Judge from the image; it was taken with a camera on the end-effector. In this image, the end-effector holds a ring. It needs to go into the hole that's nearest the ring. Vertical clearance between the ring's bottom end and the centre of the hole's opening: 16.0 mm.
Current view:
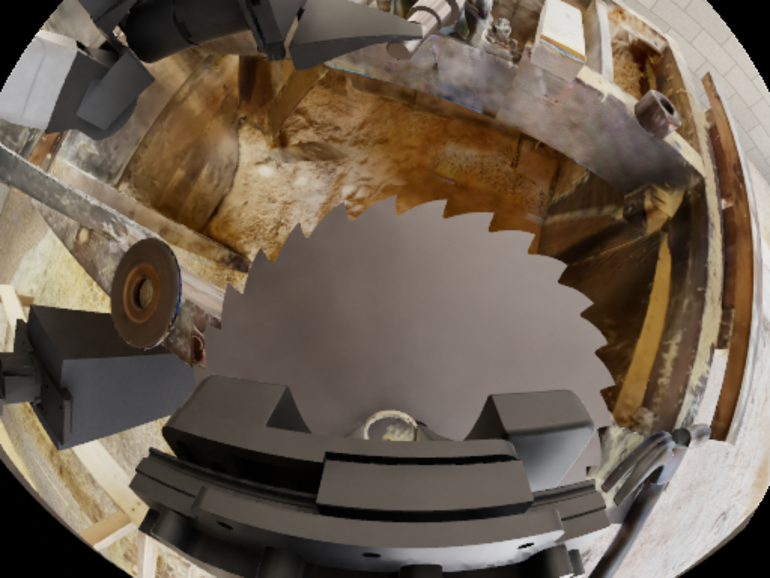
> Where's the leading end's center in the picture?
(390, 432)
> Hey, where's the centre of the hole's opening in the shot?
(407, 441)
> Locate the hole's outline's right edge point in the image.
(432, 439)
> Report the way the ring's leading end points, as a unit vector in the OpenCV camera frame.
[0.05, -0.20, 0.98]
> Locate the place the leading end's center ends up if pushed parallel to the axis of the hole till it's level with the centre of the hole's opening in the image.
(390, 423)
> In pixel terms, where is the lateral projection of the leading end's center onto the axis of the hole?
(408, 451)
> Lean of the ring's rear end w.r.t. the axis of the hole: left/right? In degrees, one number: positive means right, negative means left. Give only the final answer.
-3
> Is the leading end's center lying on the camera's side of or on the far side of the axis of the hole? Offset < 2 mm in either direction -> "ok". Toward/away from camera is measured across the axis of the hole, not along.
camera's side
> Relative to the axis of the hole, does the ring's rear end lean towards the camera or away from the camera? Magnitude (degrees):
19 degrees away
